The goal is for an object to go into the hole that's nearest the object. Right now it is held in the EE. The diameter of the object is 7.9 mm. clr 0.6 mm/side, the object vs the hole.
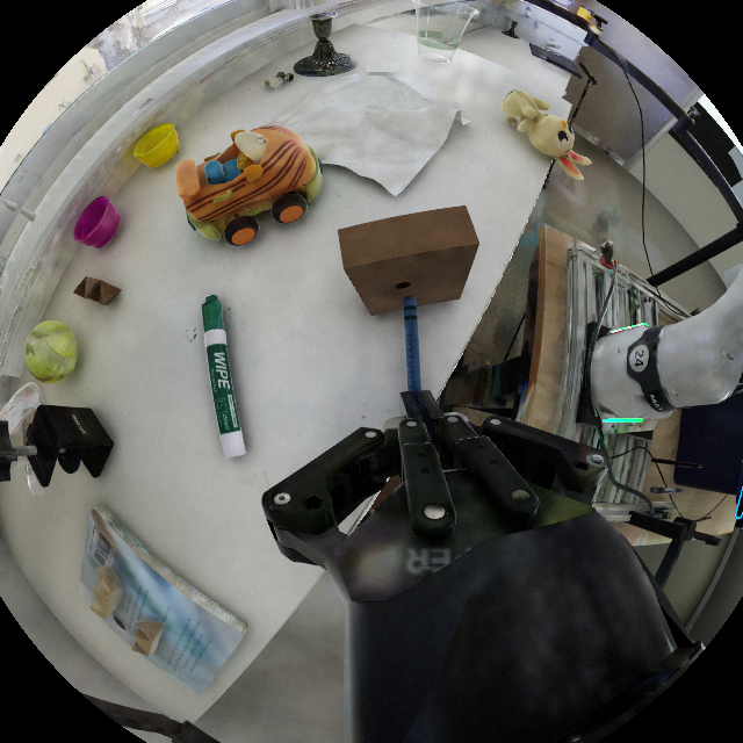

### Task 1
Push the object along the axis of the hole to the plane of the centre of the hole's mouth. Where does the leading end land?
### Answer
(407,289)
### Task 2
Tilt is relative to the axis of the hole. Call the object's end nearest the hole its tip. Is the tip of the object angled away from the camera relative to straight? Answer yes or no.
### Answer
no
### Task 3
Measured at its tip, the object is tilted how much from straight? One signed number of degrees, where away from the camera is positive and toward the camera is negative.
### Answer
-3.5°
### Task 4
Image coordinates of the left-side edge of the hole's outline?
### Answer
(395,287)
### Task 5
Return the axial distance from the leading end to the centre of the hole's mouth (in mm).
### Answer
5.0
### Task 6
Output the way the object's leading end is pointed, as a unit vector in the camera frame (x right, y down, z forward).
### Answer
[-0.04, -1.00, 0.04]
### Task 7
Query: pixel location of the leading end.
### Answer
(409,297)
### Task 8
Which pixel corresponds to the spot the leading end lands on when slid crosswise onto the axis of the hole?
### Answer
(404,293)
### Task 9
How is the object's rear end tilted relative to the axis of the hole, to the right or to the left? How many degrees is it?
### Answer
7.8 degrees left
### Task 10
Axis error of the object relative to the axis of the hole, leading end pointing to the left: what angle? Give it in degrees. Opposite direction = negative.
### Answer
-7.8
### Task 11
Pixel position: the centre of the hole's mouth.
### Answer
(403,285)
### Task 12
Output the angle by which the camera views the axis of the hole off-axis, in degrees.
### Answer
67.8
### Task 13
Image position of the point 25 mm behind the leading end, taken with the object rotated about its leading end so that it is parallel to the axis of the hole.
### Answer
(417,337)
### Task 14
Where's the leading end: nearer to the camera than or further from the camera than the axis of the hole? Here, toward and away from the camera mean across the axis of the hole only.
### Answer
further
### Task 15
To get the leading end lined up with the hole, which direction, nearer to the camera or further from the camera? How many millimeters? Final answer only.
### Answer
7.8 mm nearer
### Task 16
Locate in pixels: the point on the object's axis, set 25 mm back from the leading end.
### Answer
(411,338)
